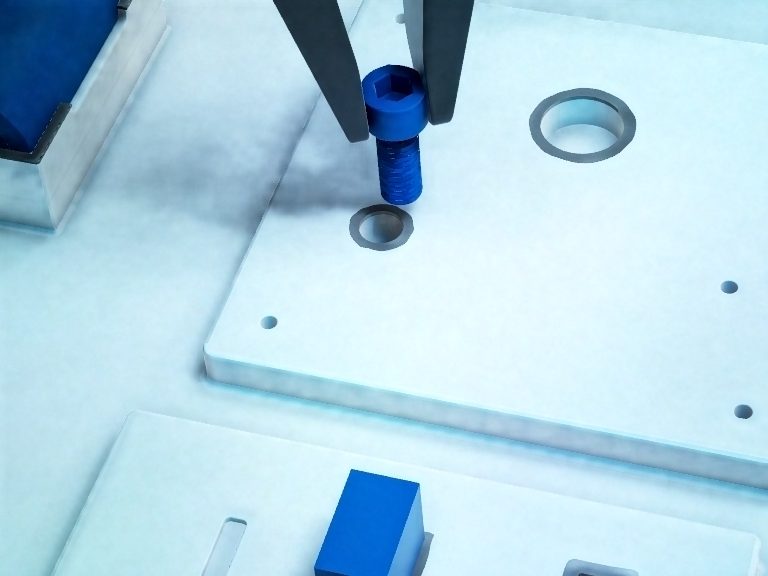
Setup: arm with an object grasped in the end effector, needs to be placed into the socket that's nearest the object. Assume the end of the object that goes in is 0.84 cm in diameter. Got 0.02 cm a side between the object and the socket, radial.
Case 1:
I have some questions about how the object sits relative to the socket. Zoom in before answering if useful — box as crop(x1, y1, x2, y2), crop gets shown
crop(290, 50, 520, 280)
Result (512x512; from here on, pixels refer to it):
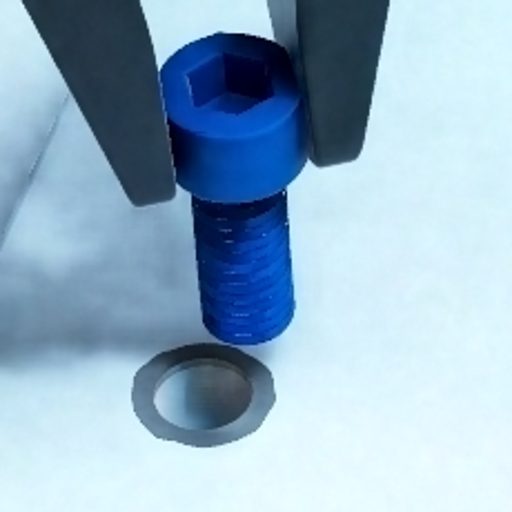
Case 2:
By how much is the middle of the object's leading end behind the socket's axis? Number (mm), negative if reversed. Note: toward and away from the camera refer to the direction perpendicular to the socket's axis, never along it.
4
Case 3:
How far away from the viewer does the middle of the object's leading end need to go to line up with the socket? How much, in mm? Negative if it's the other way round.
-4
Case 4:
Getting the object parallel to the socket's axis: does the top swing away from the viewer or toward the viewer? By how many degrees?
Away, 3°
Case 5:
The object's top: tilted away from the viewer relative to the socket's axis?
No
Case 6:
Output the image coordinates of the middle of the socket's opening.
[203, 394]
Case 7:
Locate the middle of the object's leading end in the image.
[248, 315]
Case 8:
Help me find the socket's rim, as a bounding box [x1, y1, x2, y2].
[153, 358, 252, 430]
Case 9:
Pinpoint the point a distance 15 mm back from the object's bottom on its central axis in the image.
[239, 197]
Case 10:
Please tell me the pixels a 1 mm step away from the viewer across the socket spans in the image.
8.1
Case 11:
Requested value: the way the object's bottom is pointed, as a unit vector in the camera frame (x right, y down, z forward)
[0.06, 0.64, 0.77]
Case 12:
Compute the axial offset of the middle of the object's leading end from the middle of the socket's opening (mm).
5 mm
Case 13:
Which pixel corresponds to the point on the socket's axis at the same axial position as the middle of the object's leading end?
[199, 352]
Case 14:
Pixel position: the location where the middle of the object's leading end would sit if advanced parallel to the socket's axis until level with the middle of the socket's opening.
[252, 357]
